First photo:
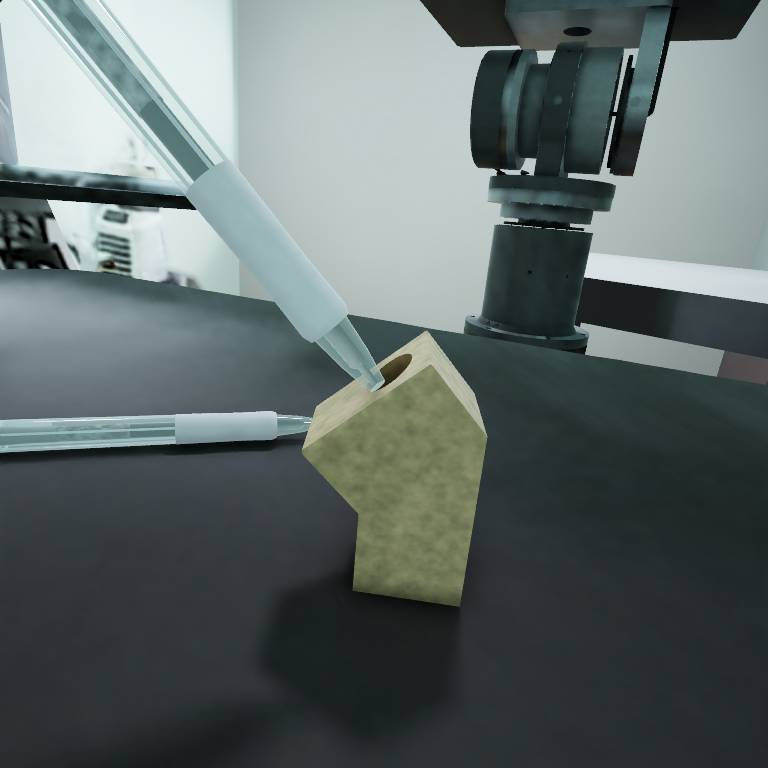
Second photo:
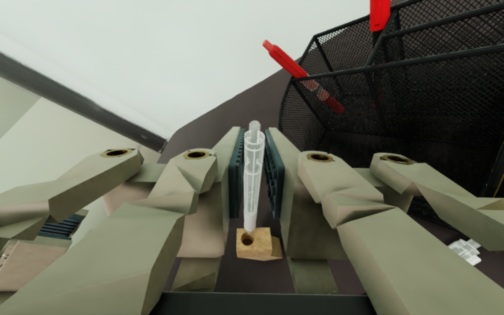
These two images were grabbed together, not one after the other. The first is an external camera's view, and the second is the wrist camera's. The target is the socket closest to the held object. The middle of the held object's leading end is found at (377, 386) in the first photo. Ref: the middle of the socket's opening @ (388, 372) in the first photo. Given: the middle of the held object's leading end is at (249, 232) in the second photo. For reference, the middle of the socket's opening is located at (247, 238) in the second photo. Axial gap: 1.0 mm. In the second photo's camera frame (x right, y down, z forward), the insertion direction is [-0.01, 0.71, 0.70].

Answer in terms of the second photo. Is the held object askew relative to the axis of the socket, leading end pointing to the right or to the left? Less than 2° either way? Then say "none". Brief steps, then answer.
Leading end at (249, 232)
50 mm back along its center line: (250, 212)
If it were straight, that would be at (249, 208)
The difference has a component of 0.9 px to the right
At about 1.15 px/mm, that's 0.9 / 1.15 = 0.8 mm
Its rear end leans asin(0.8 / 50) = 1° that way, so its leading end points to the left
Answer: none

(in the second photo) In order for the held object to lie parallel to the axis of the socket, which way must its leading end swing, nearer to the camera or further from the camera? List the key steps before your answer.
Leading end at (249, 232)
50 mm back along its center line: (250, 212)
If it were straight, that would be at (249, 208)
The difference has a component of 3.5 px nearer to the camera
At about 1.06 px/mm, that's 3.5 / 1.06 = 3.3 mm
Its rear end leans asin(3.3 / 50) = 4° that way, so its leading end points further from the camera
Answer: nearer

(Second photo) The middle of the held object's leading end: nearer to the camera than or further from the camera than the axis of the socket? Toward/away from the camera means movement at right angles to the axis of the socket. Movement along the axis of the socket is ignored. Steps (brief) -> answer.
The second photo: leading end at (249, 232), socket at (247, 238)
The first photo: leading end at (377, 386), socket at (388, 372)
Let g be the gap along the axis, d the offset away from the second photo's camera, and s the offset to the right in the second photo
s ≈ 2.2 mm
In the second photo it looks 6.4 mm out along the axis: 0.35 g + 0.94 d - 0.01 s = 6.4
In the first photo it looks -0.8 mm out along the axis: 0.95 g - 0.29 d + 0.09 s = -0.8
Solving: g = 0.9 mm, d = 6.5 mm
Answer: further
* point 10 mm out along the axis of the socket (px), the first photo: (362, 340)
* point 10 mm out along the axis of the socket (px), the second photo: (247, 234)
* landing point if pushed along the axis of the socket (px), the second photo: (249, 232)
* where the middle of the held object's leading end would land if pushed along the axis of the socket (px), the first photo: (380, 389)

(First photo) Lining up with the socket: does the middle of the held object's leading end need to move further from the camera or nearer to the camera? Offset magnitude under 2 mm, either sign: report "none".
further

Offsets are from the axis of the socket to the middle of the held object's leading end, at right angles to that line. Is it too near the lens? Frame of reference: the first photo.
Yes
